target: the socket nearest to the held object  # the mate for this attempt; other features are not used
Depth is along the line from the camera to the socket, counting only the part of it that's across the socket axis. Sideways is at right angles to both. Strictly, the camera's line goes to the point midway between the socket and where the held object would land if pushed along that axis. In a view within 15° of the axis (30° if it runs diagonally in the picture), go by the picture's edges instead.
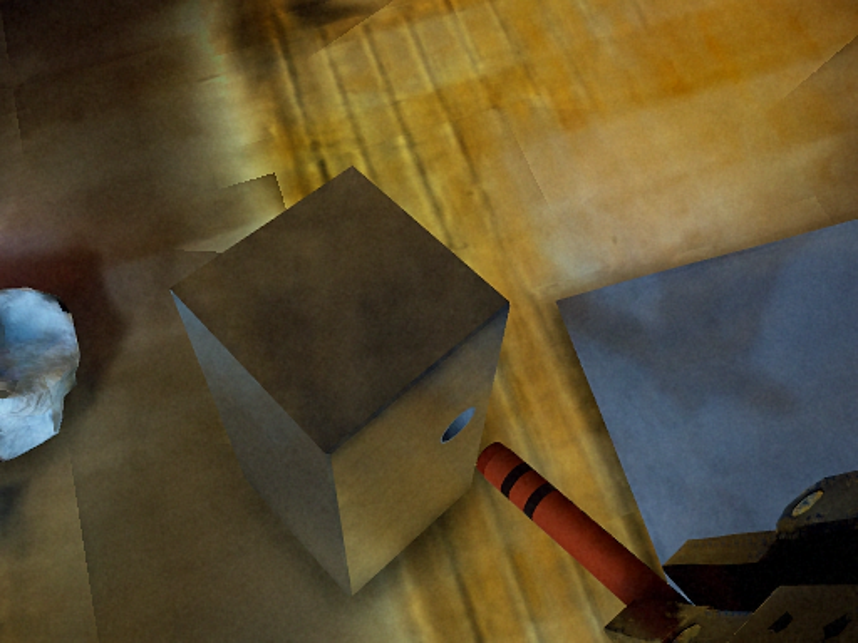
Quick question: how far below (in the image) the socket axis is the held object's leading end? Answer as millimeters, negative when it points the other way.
0.1
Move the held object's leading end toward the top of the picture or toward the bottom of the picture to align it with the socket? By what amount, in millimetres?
up, 0.1 mm
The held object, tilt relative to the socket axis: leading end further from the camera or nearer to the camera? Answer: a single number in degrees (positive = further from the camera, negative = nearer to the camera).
15
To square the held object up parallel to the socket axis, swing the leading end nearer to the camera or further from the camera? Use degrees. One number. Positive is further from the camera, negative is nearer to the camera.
-15
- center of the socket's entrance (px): [457, 425]
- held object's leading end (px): [488, 455]
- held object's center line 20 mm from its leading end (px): [558, 516]
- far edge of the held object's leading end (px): [494, 460]
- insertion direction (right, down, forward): [-0.69, -0.63, 0.35]
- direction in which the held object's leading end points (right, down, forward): [-0.64, -0.51, 0.57]
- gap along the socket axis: 9.1 mm
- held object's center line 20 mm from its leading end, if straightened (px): [559, 524]
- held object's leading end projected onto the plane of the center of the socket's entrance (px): [457, 425]
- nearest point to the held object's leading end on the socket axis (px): [488, 455]
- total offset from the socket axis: 0.3 mm
